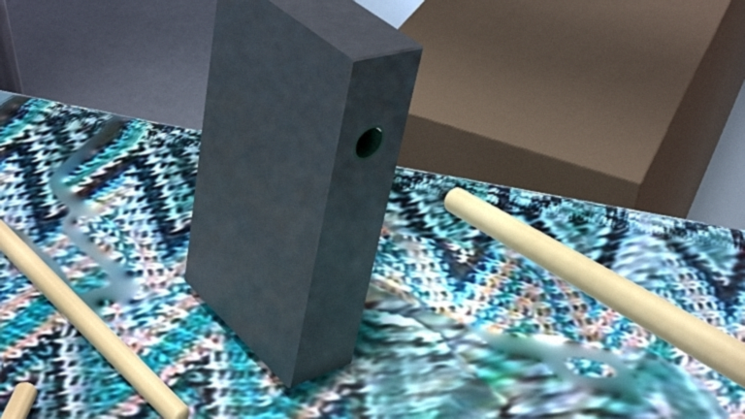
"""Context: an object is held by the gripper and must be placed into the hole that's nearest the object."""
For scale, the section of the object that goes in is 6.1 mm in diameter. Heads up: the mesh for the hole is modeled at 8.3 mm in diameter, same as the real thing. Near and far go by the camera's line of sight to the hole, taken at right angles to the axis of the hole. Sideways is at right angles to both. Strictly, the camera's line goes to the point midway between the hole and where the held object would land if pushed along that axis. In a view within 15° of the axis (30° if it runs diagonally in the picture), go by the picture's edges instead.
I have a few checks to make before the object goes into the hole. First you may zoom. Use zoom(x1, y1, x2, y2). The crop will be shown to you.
zoom(270, 40, 560, 330)
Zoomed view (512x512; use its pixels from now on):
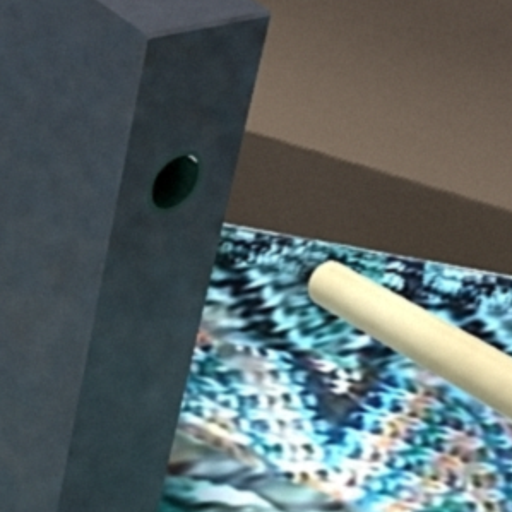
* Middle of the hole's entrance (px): [175, 182]
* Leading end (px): [321, 279]
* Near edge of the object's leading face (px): [308, 269]
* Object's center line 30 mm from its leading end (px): [483, 372]
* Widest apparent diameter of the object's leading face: 47 px
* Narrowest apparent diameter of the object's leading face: 32 px
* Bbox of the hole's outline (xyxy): [152, 155, 198, 209]
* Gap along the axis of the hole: 30 mm
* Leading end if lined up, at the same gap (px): [319, 292]
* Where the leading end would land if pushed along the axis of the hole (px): [176, 169]
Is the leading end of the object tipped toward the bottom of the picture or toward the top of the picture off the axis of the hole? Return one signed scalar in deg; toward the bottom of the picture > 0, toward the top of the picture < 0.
5
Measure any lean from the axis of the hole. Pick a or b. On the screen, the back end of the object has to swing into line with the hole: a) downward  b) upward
a
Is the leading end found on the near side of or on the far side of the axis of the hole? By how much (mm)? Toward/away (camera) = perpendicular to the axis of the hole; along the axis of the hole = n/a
Near side, 1 mm
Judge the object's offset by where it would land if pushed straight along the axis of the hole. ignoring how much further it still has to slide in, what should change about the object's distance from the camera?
make it farther
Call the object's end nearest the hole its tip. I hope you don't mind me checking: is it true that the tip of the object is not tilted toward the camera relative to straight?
Yes
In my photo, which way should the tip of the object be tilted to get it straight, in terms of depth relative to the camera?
Toward the camera
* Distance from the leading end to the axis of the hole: 2 mm
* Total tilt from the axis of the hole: 12 degrees
